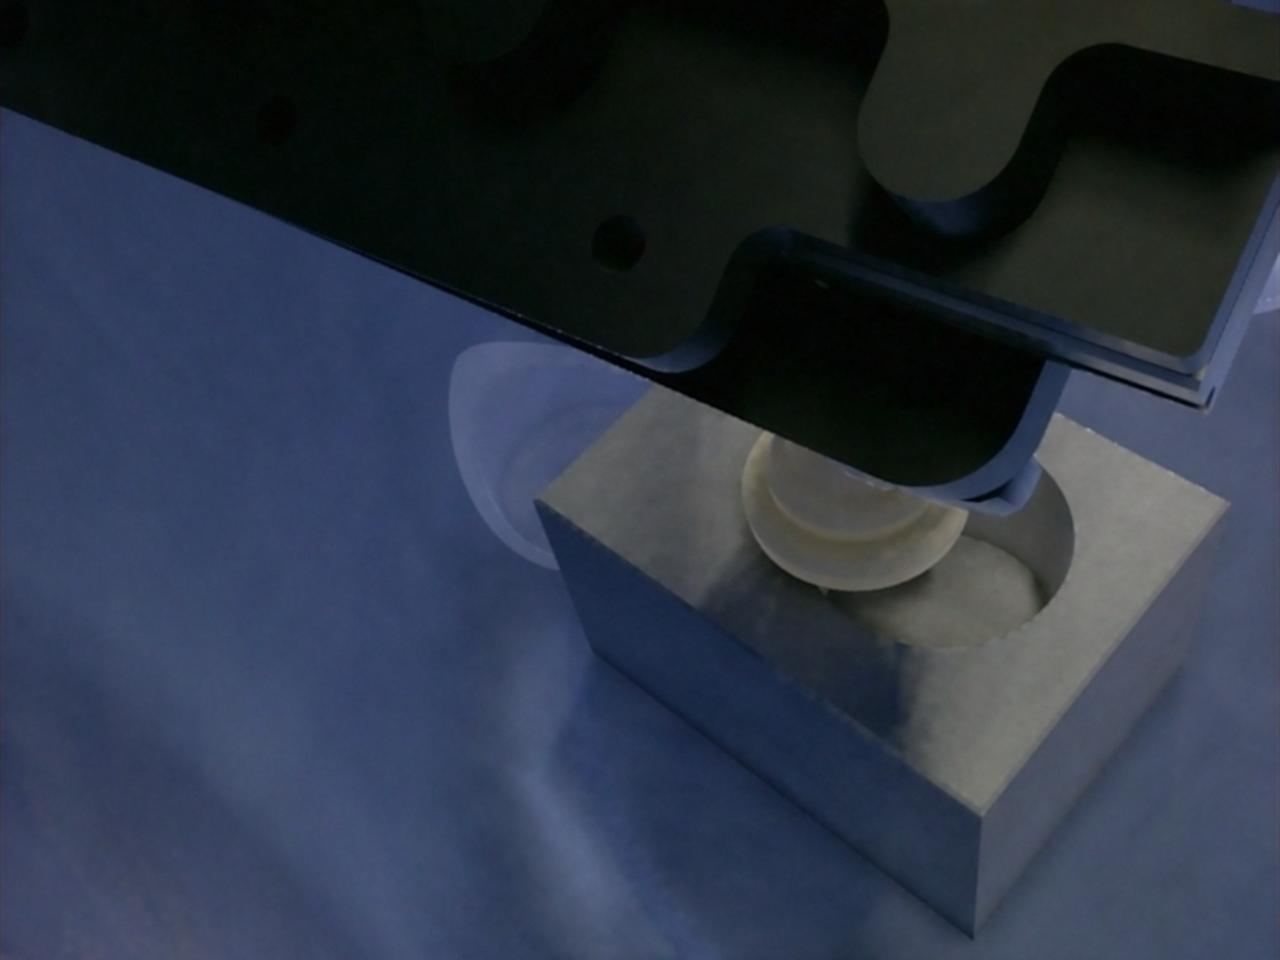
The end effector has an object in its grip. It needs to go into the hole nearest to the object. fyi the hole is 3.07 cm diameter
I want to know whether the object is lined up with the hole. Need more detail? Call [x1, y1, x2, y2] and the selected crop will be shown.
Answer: [470, 190, 1130, 850]
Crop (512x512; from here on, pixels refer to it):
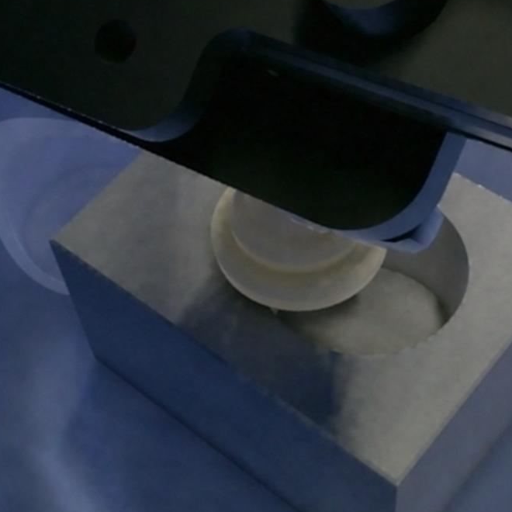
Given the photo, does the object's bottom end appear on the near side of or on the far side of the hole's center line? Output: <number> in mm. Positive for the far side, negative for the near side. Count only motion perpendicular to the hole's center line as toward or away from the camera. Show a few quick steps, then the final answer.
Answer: Lower end at [299, 237], hole at [362, 264]
Gap along the axis ≈ 3.6 mm
Pushed straight in, it lands at [301, 251]
Its miss has a component of 14.9 px to the far side
Scale that way ≈ 5.5 px/mm
Offset = 14.9 / 5.5 = 2.7 mm
Answer: 2.7
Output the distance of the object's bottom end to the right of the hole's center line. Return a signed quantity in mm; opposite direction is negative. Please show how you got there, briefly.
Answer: Lower end at [299, 237], hole at [362, 264]
Gap along the axis ≈ 3.6 mm
Pushed straight in, it lands at [301, 251]
Its miss has a component of 60.5 px left
Scale that way ≈ 6.75 px/mm
Offset = 60.5 / 6.75 = 9.0 mm
Answer: -9.0
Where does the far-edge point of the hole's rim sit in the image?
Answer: [357, 183]
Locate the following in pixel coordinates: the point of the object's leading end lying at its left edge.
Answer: [214, 240]
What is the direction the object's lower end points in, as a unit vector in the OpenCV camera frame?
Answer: [0.17, 0.57, 0.80]
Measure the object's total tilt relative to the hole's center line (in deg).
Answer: 1
